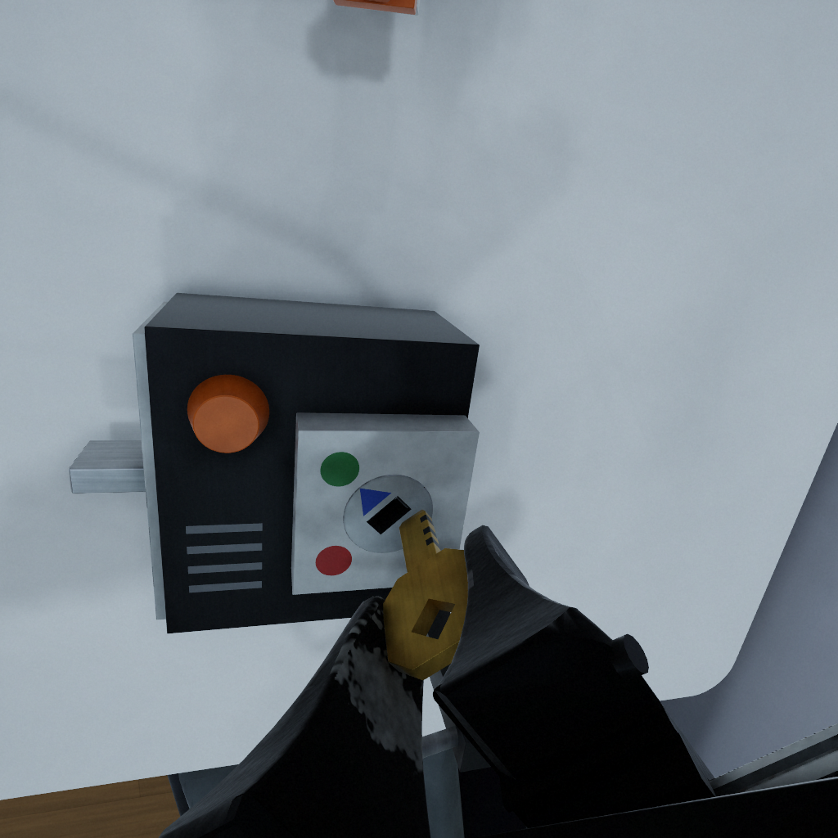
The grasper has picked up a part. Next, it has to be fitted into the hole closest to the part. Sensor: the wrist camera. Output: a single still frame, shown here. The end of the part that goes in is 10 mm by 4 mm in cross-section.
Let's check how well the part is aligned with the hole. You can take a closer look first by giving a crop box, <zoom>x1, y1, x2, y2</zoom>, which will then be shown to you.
<zoom>290, 430, 480, 620</zoom>
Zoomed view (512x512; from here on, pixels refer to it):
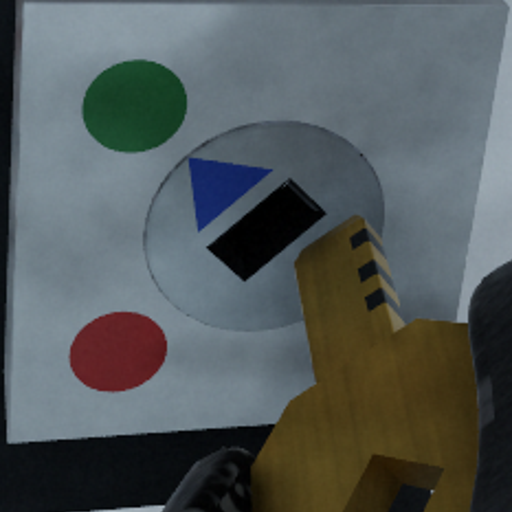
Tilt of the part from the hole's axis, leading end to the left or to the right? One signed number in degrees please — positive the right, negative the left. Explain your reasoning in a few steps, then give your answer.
Leading end at (333, 236)
30 mm back along its center line: (375, 413)
If it were straight, that would be at (404, 402)
The difference has a component of 31.5 px to the left
At about 10.17 px/mm, that's 31.5 / 10.17 = 3.1 mm
Its rear end leans asin(3.1 / 30) = 6° that way, so its leading end points to the right
So: 6
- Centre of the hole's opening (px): (266, 230)
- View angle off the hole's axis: 35°
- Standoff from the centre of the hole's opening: 7.5 mm
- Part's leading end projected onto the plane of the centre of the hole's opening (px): (319, 202)
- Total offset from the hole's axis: 7.2 mm
